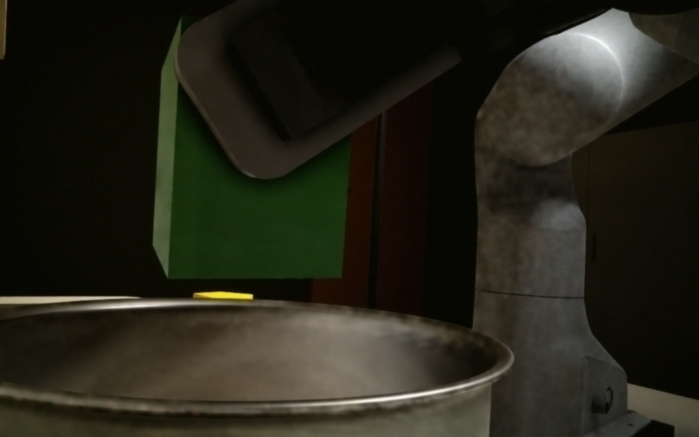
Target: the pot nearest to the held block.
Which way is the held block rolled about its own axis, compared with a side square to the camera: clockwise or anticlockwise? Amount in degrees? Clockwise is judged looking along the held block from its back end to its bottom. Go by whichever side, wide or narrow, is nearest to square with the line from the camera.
Anticlockwise, 12°

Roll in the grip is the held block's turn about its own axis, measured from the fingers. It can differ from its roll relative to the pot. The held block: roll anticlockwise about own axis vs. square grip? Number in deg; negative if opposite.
2

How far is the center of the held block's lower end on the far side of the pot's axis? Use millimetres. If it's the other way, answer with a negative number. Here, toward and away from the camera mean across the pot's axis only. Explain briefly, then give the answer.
Bottom at (234, 259), pot at (244, 325)
Gap along the axis ≈ 16.4 mm
Pushed straight in, it lands at (228, 350)
Its miss has a component of 24.3 px nearer to the camera
Scale that way ≈ 0.85 px/mm
Offset = 24.3 / 0.85 = 28.6 mm
Final answer: -28.6

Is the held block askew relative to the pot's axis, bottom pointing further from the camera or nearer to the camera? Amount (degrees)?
Further, 6°
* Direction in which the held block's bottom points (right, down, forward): [-0.07, 1.00, 0.05]
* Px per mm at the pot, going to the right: 4.3
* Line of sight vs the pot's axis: 81°
